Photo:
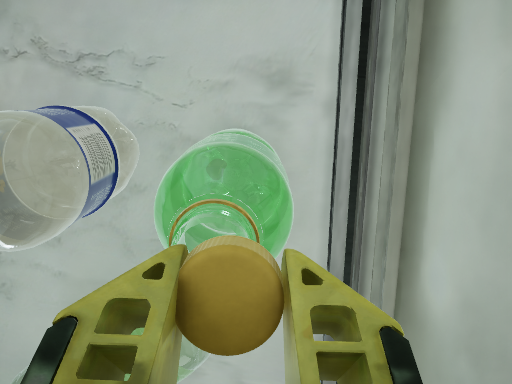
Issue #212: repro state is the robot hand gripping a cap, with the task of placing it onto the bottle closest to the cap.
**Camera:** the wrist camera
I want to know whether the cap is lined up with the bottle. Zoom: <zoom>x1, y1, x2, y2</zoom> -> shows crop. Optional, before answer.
<zoom>110, 164, 330, 384</zoom>
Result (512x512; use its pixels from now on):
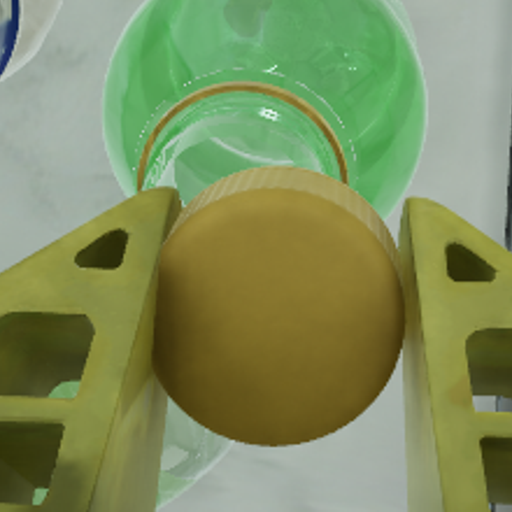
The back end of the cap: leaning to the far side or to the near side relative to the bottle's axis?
near side
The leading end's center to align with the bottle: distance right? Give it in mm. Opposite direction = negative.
-8
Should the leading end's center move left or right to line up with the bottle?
left
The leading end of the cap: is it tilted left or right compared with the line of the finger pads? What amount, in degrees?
0.6° right
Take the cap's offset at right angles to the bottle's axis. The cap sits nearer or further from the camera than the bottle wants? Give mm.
Further, 3 mm.
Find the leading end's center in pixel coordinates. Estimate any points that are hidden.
(279, 288)
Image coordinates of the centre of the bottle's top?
(234, 215)
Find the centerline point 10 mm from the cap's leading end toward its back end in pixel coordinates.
(274, 314)
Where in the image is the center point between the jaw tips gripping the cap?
(282, 208)
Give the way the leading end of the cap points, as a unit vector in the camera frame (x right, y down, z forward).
[0.00, -0.09, 1.00]
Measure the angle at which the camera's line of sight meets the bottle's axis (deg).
20.0
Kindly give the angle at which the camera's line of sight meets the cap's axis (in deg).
17.0
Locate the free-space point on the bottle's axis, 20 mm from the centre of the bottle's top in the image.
(216, 274)
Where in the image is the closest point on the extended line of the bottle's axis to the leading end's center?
(223, 249)
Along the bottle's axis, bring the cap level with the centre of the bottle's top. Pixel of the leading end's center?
(284, 251)
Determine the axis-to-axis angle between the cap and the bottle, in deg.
6.1
